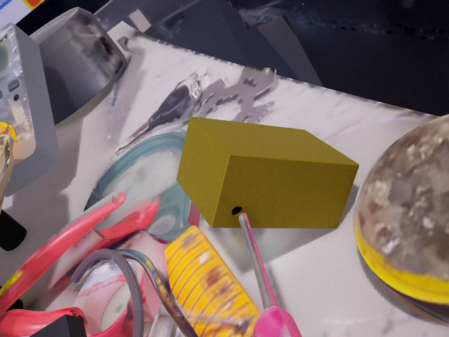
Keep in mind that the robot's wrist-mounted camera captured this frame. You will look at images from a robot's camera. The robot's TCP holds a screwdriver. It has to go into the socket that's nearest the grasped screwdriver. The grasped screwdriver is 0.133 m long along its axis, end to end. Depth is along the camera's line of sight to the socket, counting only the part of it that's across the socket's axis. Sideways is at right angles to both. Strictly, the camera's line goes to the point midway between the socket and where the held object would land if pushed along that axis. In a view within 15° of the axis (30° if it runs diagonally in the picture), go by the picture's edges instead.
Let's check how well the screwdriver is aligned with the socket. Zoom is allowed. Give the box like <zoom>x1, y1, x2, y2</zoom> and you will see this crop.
<zoom>210, 180, 310, 280</zoom>
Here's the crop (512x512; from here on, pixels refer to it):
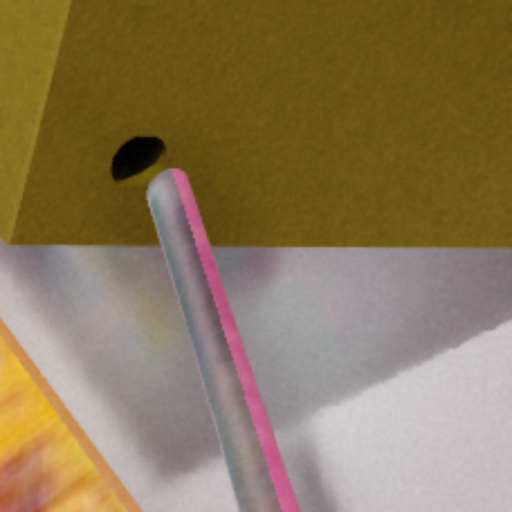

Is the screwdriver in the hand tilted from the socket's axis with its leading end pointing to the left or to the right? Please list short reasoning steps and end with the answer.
Leading end at (166,186)
30 mm back along its center line: (252,425)
If it were straight, that would be at (340,385)
The difference has a component of 92.7 px to the left
At about 13.79 px/mm, that's 92.7 / 13.79 = 6.7 mm
Its rear end leans asin(6.7 / 30) = 13° that way, so its leading end points to the right
Answer: Right

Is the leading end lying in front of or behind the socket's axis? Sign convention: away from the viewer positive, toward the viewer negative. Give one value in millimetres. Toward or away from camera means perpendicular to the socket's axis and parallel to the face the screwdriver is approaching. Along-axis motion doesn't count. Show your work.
Leading end at (166,186), socket at (138,161)
Gap along the axis ≈ 5.1 mm
Pushed straight in, it lands at (141,157)
Its miss has a component of 1.0 px toward the viewer
Scale that way ≈ 9.28 px/mm
Offset = 1.0 / 9.28 = 0.1 mm
Answer: -0.1
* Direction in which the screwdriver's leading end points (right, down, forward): [-0.18, -0.49, 0.85]
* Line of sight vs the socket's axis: 39 degrees
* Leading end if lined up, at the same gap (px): (164,190)
